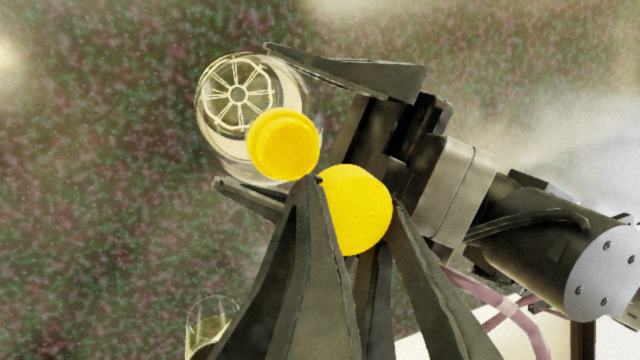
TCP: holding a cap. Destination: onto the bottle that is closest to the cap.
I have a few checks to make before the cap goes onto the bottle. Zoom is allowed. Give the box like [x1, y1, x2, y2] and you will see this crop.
[220, 80, 410, 270]
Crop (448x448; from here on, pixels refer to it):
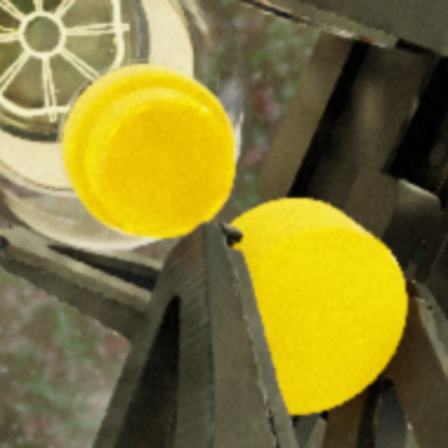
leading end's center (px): [283, 290]
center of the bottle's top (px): [166, 170]
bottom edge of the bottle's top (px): [168, 239]
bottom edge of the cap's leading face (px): [279, 376]
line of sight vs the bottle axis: 17 degrees
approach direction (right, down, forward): [-0.27, -0.28, 0.92]
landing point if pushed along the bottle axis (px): [227, 232]
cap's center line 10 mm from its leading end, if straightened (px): [305, 314]
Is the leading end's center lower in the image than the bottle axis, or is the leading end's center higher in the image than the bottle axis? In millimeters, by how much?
lower, 12.2 mm
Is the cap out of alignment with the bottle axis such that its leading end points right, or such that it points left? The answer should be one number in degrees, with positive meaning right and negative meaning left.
-5
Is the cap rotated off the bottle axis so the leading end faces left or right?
left
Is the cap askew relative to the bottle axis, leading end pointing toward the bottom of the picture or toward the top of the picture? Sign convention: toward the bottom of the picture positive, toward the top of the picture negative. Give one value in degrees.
-4
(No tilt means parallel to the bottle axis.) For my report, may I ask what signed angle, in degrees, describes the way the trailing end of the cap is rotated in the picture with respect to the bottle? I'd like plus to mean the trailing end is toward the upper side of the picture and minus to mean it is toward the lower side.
-4°
